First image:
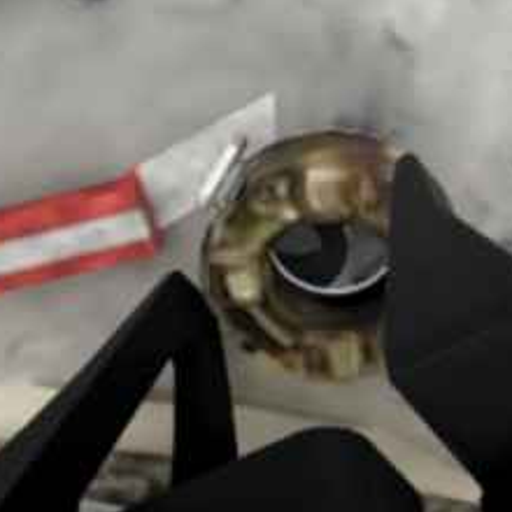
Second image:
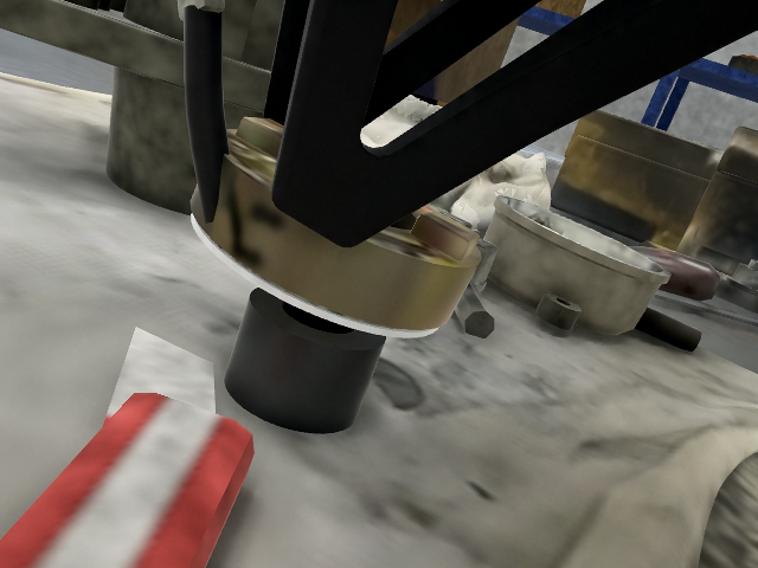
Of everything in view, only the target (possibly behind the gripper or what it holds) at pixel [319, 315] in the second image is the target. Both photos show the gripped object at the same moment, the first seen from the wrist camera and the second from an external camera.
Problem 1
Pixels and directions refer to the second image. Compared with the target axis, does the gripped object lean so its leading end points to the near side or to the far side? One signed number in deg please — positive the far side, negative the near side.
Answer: 2
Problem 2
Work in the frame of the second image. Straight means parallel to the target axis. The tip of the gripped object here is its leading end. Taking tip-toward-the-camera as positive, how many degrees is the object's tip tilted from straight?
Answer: -2 degrees
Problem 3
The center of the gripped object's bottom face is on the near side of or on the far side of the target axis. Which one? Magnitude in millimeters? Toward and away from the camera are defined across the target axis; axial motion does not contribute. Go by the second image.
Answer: 11 mm to the far side
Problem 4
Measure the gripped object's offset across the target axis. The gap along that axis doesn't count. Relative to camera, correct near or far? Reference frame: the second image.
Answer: Near
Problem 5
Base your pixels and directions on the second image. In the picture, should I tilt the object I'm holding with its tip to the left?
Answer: No
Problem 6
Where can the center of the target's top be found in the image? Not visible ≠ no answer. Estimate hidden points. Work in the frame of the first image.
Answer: (290, 247)
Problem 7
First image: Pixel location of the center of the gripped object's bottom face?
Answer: (333, 236)
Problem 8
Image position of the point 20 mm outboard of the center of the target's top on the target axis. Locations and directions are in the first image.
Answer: (284, 292)
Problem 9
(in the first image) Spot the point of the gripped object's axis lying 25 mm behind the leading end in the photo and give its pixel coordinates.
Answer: (330, 306)
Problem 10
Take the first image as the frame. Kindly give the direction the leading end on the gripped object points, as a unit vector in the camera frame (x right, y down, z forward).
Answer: [-0.02, -0.39, 0.92]
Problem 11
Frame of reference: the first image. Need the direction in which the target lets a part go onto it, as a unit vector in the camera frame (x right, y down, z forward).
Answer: [-0.03, -0.29, 0.96]
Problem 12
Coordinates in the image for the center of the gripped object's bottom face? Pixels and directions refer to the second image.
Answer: (321, 262)
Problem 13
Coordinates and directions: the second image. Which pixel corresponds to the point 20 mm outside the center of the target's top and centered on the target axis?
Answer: (354, 213)
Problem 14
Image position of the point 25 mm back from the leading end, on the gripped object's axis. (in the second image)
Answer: (375, 145)
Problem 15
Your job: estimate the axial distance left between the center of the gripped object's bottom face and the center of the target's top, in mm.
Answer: 6
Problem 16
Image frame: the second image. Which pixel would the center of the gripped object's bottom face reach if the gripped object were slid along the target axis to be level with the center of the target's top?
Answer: (311, 291)
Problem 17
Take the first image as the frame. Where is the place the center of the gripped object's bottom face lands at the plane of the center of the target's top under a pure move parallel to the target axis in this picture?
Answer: (334, 223)
